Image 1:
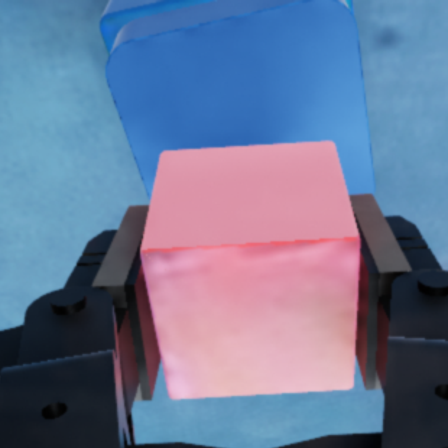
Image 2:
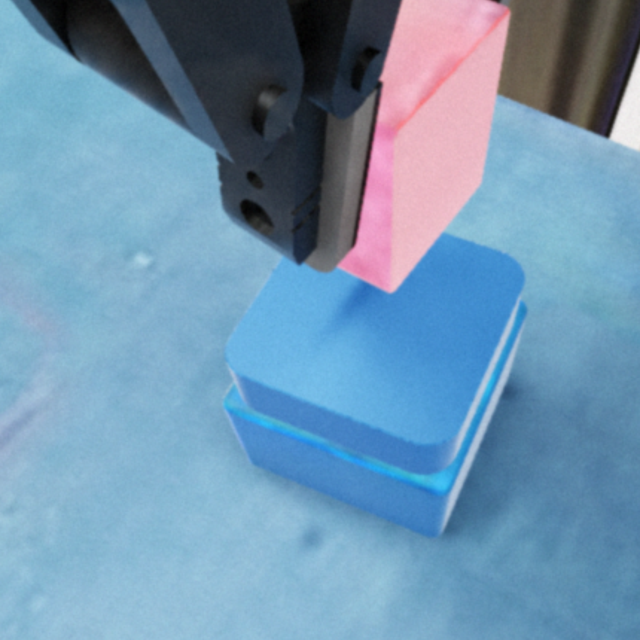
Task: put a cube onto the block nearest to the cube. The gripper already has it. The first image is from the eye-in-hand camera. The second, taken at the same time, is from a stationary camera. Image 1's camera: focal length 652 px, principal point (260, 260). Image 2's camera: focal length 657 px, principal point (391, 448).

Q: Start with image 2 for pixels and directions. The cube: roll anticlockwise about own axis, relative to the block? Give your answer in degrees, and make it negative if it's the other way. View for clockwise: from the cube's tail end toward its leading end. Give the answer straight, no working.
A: -8.5

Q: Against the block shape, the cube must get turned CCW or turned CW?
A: CCW

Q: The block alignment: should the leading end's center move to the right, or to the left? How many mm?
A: 2.2 mm right

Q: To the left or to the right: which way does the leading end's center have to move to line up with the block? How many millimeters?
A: 2.2 mm right

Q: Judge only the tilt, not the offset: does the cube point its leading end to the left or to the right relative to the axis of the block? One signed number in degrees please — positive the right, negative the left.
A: -1.1

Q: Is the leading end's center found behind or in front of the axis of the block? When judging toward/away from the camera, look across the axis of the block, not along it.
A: behind

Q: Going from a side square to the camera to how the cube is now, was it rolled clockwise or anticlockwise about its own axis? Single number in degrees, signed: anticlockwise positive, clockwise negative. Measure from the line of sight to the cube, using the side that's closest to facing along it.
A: -34.3
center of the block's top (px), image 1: (249, 138)
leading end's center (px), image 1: (252, 218)
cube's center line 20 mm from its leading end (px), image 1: (254, 273)
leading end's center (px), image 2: (364, 202)
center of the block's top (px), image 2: (379, 310)
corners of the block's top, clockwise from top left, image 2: (323, 191), (535, 260), (448, 457), (209, 364)
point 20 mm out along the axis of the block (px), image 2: (377, 253)
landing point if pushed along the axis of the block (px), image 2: (370, 301)
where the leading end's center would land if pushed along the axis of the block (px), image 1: (247, 150)

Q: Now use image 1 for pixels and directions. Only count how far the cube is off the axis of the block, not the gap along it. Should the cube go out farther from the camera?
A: No

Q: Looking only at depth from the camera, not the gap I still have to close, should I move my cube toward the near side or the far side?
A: Toward the near side.
